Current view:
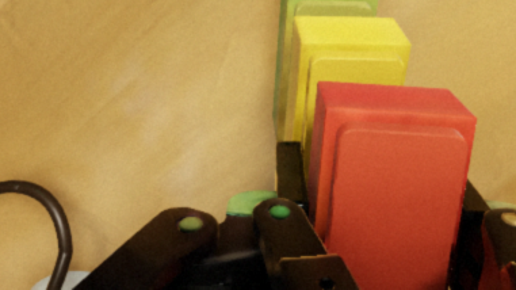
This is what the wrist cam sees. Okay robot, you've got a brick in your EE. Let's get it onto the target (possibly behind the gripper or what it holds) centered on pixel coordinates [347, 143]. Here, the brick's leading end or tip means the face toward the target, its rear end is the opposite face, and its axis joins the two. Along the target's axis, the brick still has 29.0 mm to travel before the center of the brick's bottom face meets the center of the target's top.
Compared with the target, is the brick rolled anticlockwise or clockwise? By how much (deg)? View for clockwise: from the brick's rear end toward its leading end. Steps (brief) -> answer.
Across its leading end, its midline runs from [306, 197] to [431, 206]
Matched to the target, that would run from [306, 198] to [431, 205]
So it's rolled about 1° clockwise
Answer: Clockwise, 1°

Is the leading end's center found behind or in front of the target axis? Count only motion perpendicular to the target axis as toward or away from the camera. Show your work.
Leading end at [368, 202], target at [347, 143]
Gap along the axis ≈ 29.0 mm
Pushed straight on, it lands at [346, 135]
Its miss has a component of 8.3 px toward the viewer
Scale that way ≈ 2.67 px/mm
Offset = 8.3 / 2.67 = 3.1 mm
Answer: In front

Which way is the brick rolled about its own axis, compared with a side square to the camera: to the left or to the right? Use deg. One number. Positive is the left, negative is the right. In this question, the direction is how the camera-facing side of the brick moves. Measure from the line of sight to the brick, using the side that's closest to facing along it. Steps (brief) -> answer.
Across its leading end, its midline runs from [306, 197] to [431, 206]
Square to the camera, that would run from [309, 220] to [429, 183]
So it's rolled about 23° to the right
Answer: -23

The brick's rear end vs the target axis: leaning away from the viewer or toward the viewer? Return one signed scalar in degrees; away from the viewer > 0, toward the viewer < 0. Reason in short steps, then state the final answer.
Leading end at [368, 202]
20 mm back along its center line: [384, 248]
If it were straight, that would be at [388, 263]
The difference has a component of 14.3 px toward the viewer
At about 3.19 px/mm, that's 14.3 / 3.19 = 4.5 mm
Its rear end leans asin(4.5 / 20) = 13° that way, so its leading end points away from the viewer
Answer: -13

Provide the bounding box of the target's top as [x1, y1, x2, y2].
[294, 57, 407, 217]

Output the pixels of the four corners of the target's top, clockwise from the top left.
[311, 57], [407, 58], [377, 217], [294, 217]

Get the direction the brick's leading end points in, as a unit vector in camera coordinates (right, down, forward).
[0.03, -0.25, 0.97]

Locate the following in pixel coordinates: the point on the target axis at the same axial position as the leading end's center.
[368, 211]
